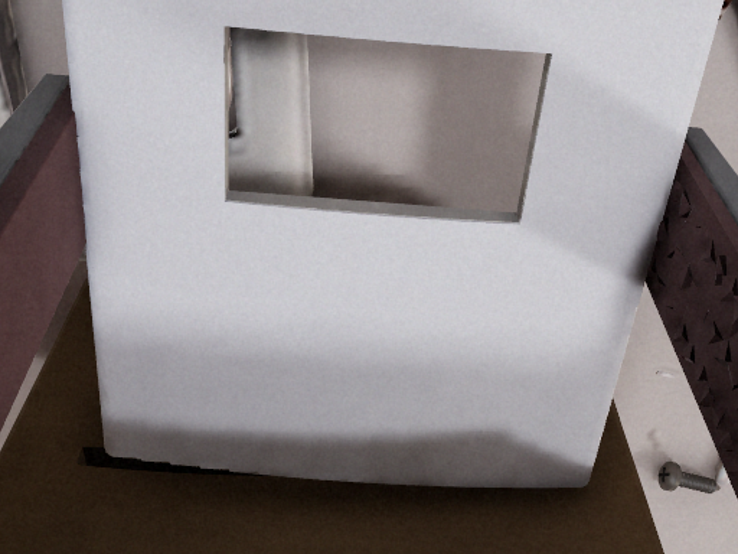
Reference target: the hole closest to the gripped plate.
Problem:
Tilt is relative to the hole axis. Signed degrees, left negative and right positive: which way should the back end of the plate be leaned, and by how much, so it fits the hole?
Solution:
-5.1°

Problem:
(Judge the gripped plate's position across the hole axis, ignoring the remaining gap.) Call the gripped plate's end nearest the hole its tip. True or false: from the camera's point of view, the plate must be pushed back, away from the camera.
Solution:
True

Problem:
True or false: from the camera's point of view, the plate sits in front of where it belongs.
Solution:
True

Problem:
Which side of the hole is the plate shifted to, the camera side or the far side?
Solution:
The camera side, 7.0 mm.

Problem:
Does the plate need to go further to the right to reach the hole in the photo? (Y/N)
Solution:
N

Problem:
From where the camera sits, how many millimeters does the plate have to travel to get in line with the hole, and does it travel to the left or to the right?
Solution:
6.4 mm, to the left
